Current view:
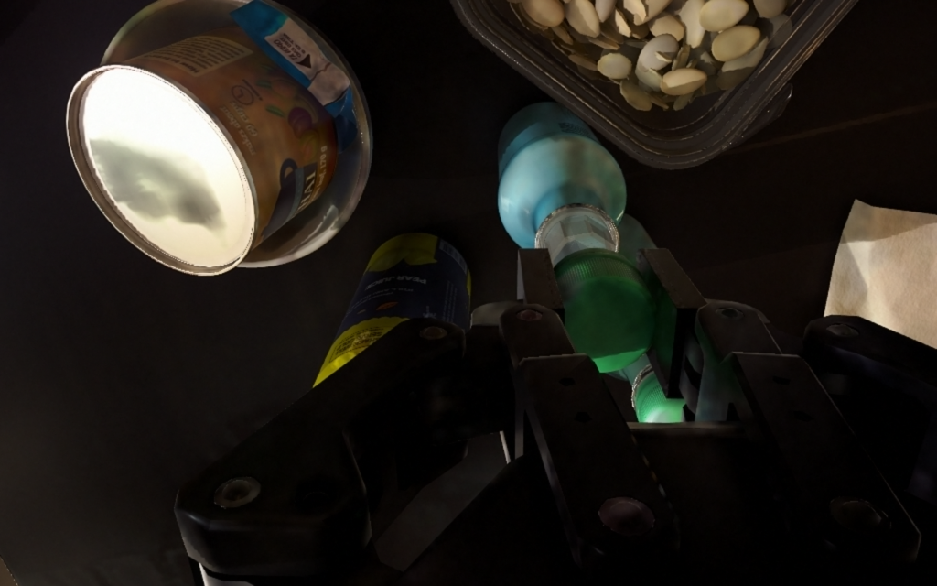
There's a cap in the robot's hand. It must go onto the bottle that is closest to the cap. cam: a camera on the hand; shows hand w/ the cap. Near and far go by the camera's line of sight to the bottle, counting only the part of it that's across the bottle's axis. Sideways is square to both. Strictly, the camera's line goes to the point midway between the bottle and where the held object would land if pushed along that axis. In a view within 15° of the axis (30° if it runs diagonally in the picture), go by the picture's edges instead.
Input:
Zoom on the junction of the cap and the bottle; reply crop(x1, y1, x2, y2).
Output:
crop(520, 190, 720, 390)
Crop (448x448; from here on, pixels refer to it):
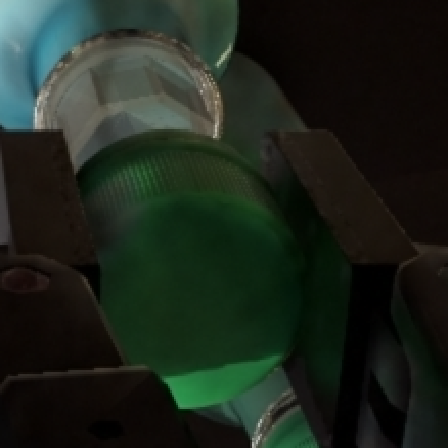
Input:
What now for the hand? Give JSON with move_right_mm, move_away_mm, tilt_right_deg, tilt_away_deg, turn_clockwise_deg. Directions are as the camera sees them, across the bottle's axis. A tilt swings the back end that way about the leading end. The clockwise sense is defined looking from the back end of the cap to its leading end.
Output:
{"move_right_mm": 0.5, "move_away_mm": 2.2, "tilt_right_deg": -1, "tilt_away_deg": -1, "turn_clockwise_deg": 0}
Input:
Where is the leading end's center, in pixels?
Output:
[161, 230]
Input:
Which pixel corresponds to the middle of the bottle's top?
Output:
[144, 169]
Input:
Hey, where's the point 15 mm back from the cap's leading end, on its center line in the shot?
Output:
[183, 290]
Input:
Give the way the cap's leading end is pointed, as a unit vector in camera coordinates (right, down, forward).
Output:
[0.01, -0.41, 0.91]
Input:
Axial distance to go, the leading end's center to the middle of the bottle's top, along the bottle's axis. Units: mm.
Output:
23.3 mm
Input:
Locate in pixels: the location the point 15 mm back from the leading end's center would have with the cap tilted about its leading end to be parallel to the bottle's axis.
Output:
[181, 290]
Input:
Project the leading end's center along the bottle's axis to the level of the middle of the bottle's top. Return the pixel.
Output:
[135, 156]
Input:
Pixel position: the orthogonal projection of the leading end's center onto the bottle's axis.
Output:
[171, 245]
